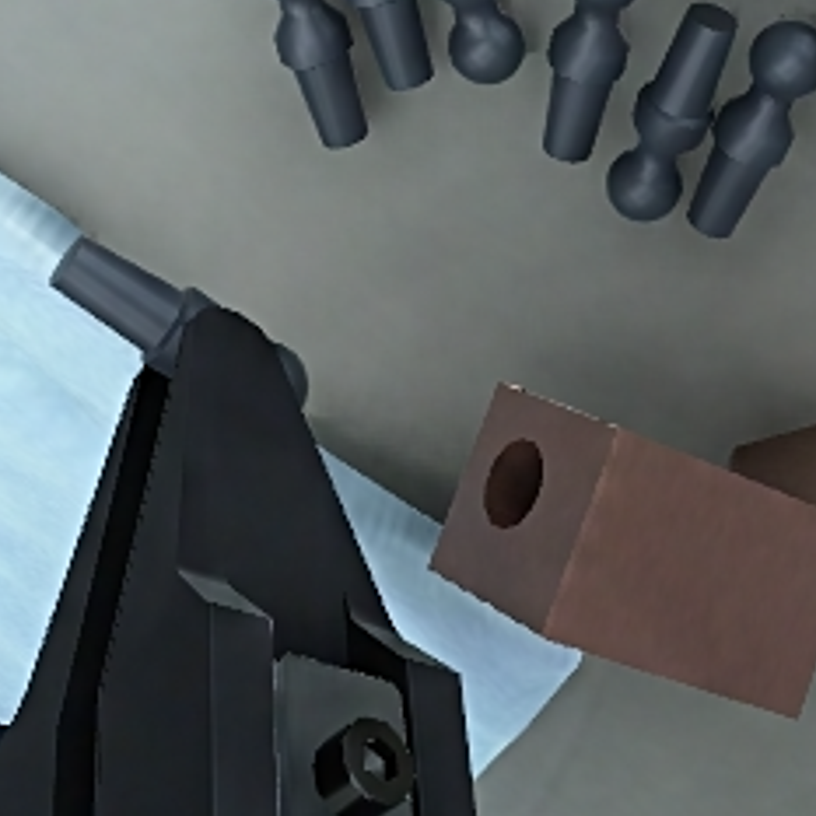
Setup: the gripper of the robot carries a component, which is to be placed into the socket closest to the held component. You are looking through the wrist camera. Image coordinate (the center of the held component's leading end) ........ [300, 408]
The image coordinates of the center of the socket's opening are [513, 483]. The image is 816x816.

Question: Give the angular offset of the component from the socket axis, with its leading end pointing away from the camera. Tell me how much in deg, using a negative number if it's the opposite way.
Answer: -10

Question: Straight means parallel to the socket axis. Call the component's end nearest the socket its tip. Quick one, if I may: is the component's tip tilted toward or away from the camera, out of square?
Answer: Toward

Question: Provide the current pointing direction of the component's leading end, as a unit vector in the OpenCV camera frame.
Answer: [0.78, 0.56, 0.29]

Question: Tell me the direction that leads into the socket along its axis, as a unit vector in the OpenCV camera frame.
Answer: [0.78, 0.39, 0.48]

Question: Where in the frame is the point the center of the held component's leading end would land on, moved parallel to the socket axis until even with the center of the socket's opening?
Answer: [527, 491]

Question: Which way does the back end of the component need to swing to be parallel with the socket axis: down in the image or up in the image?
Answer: down

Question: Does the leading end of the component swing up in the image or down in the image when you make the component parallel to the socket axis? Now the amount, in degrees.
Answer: up, 11°

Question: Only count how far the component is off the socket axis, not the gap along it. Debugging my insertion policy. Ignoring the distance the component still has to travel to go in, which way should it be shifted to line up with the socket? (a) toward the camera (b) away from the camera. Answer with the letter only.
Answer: b

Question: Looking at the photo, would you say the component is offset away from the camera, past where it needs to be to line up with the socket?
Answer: No

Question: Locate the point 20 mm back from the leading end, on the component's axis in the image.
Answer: [98, 280]
